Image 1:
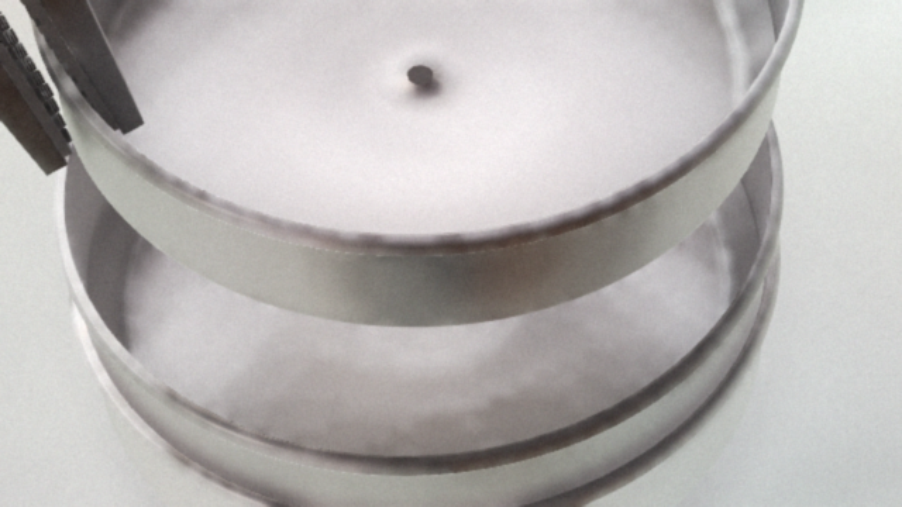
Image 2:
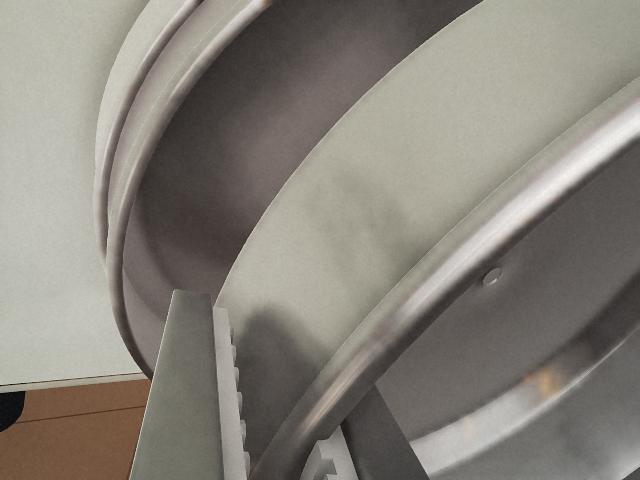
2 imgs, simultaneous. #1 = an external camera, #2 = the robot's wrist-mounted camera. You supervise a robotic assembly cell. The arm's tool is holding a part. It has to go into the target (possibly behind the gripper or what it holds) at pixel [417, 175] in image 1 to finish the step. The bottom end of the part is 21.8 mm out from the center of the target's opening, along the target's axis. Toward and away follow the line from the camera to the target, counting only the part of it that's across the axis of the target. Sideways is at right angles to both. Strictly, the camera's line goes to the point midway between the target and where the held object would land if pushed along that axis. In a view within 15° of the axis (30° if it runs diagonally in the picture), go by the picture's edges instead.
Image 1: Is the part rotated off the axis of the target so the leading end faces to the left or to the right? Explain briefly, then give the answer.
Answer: Leading end at (419, 80)
20 mm back along its center line: (418, 14)
If it were straight, that would be at (415, 12)
The difference has a component of 2.9 px to the right
At about 4.86 px/mm, that's 2.9 / 4.86 = 0.6 mm
Its rear end leans asin(0.6 / 20) = 2° that way, so its leading end points to the left
Answer: Left

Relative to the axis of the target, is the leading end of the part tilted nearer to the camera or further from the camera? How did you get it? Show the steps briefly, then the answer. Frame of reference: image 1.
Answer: Leading end at (419, 80)
20 mm back along its center line: (418, 14)
If it were straight, that would be at (415, 12)
The difference has a component of 1.9 px nearer to the camera
At about 3.42 px/mm, that's 1.9 / 3.42 = 0.6 mm
Its rear end leans asin(0.6 / 20) = 2° that way, so its leading end points further from the camera
Answer: Further

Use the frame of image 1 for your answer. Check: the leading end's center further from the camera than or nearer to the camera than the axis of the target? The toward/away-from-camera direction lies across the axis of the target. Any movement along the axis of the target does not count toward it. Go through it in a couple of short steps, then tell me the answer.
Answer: Image 1: leading end at (419, 80), target at (417, 175)
Image 2: leading end at (487, 272), target at (415, 239)
Let g be the gap along the axis, d the offset away from image 1's camera, and s the offset to the right in image 1
s ≈ 2.1 mm
In image 1 it looks 19.8 mm out along the axis: 0.68 g + 0.74 d = 19.8
In image 2 it looks 17.6 mm out along the axis: 0.79 g - 0.13 d + 0.6 s = 17.6
Solving: g = 21.8 mm, d = 6.7 mm
Answer: Further
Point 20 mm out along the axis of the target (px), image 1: (412, 110)
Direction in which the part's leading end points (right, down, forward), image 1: [0.01, 0.64, 0.77]
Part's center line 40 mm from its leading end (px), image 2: (624, 407)
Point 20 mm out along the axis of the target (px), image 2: (460, 286)
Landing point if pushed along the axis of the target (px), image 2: (435, 222)
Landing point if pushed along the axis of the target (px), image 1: (425, 151)

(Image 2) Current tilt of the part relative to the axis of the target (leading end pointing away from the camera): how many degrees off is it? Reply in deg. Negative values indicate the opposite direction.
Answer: -2
